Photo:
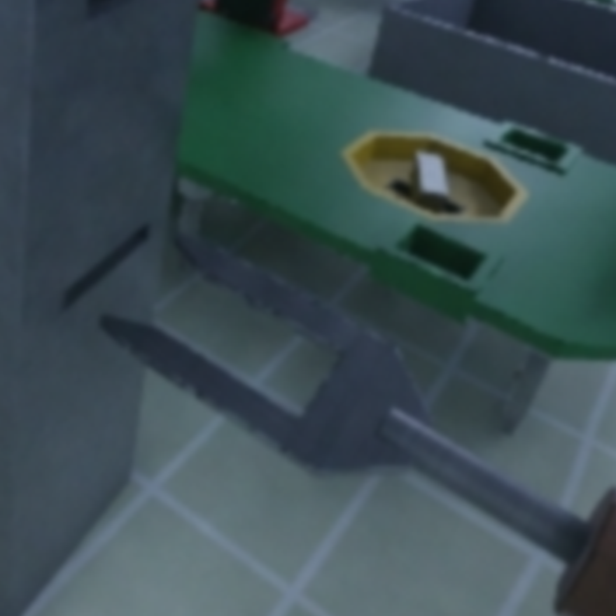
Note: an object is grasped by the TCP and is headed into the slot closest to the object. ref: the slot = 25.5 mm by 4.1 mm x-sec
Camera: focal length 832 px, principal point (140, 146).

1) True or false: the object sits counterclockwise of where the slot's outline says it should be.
True.

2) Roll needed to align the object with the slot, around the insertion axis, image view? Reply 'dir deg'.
cw 21

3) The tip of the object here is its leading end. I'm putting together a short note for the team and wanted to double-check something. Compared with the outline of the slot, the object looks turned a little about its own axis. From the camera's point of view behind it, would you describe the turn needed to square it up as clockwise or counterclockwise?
Clockwise

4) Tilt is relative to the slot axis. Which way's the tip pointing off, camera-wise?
Away from the camera.

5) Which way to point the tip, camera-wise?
Toward the camera.

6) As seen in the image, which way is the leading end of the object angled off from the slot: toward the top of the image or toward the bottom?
top
